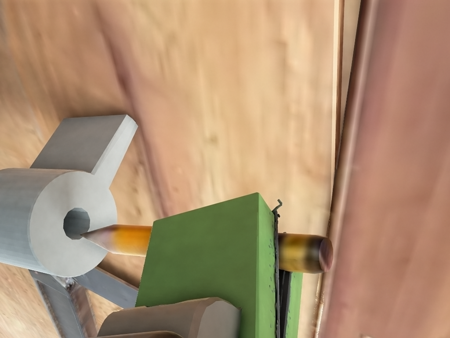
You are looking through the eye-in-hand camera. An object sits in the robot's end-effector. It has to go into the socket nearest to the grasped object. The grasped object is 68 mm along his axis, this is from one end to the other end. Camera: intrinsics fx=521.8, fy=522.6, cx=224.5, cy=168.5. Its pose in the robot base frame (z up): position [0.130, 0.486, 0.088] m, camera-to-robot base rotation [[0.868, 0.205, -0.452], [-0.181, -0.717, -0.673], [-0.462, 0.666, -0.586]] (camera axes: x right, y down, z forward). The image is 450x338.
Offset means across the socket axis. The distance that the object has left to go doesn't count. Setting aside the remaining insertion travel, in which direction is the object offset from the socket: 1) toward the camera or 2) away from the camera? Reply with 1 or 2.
1

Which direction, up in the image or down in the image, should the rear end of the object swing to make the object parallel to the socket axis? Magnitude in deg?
3.0° down

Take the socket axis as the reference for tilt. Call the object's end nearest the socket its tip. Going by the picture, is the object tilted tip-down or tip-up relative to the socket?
tip-down

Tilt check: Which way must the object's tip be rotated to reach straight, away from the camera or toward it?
The tip must be rotated 1.7° away from the camera.

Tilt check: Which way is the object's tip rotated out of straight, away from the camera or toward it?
The tip is rotated 1.7° toward the camera.

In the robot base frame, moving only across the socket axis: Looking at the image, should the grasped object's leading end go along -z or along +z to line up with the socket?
-z

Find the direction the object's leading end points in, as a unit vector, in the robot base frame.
[-0.97, -0.25, 0.06]

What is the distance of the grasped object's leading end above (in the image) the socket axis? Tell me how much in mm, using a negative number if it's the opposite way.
-3

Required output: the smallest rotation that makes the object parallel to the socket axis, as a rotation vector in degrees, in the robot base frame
[1, -3, 0]

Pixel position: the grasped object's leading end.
[79, 234]

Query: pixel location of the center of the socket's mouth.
[76, 223]

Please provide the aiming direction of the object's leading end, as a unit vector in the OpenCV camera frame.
[-0.82, 0.02, 0.57]

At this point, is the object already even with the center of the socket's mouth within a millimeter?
No

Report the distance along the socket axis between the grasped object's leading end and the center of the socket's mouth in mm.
4 mm

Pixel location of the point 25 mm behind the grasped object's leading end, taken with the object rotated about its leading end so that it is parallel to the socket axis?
[148, 245]

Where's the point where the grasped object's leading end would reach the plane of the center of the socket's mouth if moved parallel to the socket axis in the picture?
[69, 233]
